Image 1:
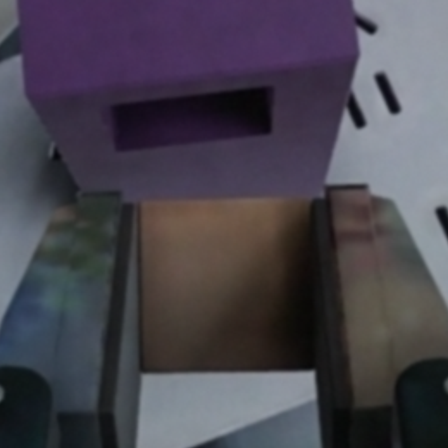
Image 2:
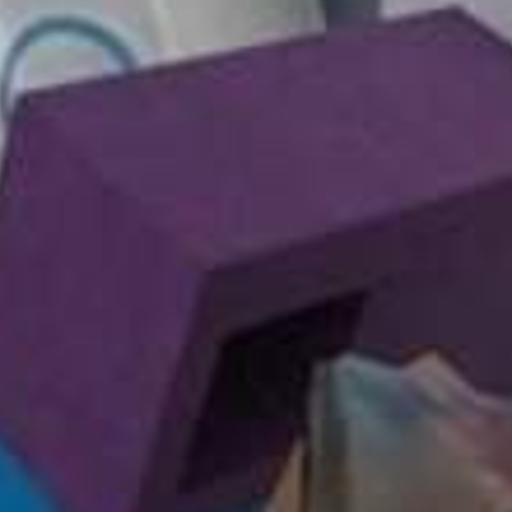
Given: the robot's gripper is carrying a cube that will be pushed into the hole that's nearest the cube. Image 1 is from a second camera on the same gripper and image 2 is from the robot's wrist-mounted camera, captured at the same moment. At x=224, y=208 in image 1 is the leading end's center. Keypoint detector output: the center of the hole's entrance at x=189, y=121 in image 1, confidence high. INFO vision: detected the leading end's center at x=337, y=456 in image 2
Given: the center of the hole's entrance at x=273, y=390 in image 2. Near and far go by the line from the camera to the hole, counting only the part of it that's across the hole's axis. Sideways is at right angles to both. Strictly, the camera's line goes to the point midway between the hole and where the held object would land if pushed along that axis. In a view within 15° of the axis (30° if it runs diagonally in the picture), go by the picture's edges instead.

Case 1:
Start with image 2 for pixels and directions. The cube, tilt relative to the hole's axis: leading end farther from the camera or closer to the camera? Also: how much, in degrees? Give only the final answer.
Closer, 8°
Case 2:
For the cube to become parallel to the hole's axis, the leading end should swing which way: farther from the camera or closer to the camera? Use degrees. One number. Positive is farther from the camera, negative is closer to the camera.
8
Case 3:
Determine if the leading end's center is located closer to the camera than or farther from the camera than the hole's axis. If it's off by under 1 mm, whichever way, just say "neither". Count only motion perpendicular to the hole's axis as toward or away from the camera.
Closer
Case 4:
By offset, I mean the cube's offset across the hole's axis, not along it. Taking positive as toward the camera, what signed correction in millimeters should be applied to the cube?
-4.9 mm
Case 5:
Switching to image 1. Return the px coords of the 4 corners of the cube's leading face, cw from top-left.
x=136, y=200, x=311, y=196, x=302, y=215, x=149, y=218
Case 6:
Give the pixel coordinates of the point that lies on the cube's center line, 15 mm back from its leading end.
x=227, y=333
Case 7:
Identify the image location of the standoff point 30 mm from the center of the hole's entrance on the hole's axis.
x=215, y=359
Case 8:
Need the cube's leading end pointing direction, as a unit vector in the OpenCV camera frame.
[-0.01, -1.00, 0.09]
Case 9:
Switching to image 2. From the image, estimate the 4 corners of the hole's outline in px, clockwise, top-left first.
x=224, y=334, x=371, y=284, x=317, y=439, x=172, y=499
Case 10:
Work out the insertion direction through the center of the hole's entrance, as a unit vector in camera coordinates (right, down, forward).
[-0.64, -0.46, 0.62]
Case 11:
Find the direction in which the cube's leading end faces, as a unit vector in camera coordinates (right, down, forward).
[-0.68, -0.53, 0.51]
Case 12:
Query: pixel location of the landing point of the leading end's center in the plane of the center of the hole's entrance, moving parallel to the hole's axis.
x=254, y=376
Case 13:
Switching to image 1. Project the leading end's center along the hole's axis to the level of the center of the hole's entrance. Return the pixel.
x=213, y=109
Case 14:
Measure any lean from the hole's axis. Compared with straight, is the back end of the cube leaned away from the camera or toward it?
Away from the camera
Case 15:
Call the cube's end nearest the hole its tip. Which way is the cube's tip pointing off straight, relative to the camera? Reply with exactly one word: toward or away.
toward
